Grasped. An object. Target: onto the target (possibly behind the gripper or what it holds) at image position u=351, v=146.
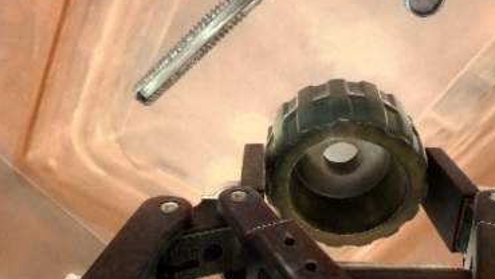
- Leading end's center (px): (339, 145)
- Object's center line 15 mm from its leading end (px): (342, 166)
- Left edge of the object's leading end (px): (267, 155)
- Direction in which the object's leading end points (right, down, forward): [0.05, -0.48, 0.88]
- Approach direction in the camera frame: [0.07, -0.49, 0.87]
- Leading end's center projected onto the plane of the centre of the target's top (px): (339, 144)
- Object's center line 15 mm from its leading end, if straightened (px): (341, 167)
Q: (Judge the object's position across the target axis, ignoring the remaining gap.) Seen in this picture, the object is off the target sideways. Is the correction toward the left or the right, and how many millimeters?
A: Toward the right, 4.7 mm
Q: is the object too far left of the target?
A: yes
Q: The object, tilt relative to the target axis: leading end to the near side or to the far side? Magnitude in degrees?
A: 1 degree to the far side
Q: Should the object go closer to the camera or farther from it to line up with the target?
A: Farther
